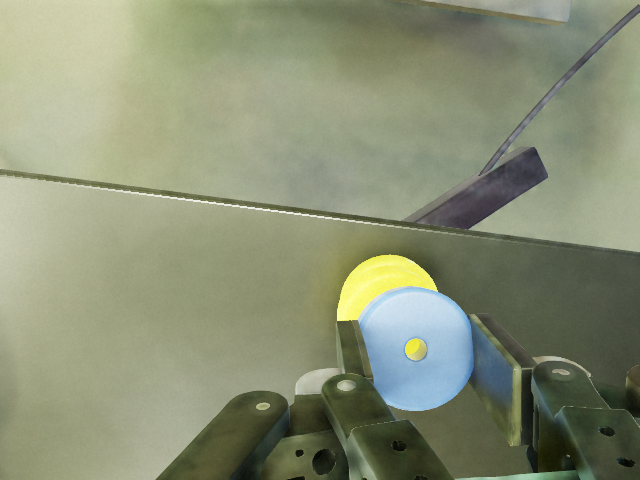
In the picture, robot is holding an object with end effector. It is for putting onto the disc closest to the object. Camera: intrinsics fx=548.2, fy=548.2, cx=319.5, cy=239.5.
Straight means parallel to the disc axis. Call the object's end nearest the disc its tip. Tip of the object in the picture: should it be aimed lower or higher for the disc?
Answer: higher
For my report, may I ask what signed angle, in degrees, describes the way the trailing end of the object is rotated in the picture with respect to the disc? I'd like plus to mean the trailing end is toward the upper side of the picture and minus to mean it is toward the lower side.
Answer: +13°
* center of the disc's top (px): (392, 322)
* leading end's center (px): (409, 343)
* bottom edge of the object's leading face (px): (409, 402)
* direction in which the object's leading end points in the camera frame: [-0.04, 0.03, 1.00]
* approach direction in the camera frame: [-0.12, -0.20, 0.97]
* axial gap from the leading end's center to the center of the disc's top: 19.2 mm
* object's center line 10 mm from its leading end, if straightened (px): (418, 356)
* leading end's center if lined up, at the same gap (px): (407, 344)
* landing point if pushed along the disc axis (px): (393, 322)
